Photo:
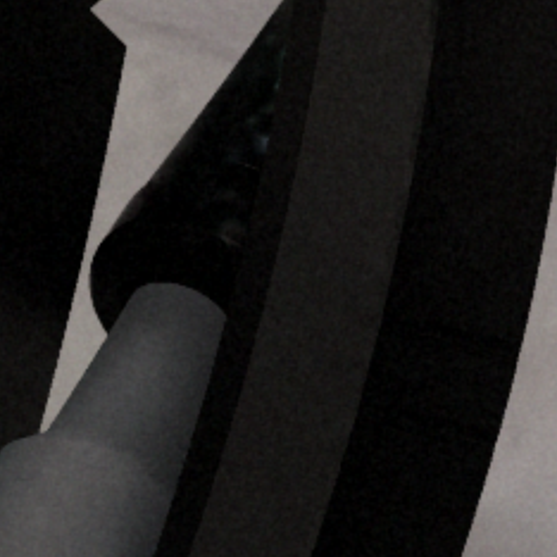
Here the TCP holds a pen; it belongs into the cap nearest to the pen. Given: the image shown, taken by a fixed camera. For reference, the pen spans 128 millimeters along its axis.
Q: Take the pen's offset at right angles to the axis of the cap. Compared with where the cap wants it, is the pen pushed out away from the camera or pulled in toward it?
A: Pulled in
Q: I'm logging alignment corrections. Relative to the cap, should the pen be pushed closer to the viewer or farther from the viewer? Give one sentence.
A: It should be pushed farther from the viewer.
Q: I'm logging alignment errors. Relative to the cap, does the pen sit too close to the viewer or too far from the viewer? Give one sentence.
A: It sits too close to the viewer.
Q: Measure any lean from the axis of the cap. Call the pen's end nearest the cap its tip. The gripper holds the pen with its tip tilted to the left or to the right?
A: The tip is tilted to the left.
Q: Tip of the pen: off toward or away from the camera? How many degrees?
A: Toward, 8°
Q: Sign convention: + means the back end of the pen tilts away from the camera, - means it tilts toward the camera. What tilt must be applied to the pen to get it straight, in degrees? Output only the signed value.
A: -8
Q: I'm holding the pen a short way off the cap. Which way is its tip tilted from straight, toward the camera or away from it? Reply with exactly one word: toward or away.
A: toward
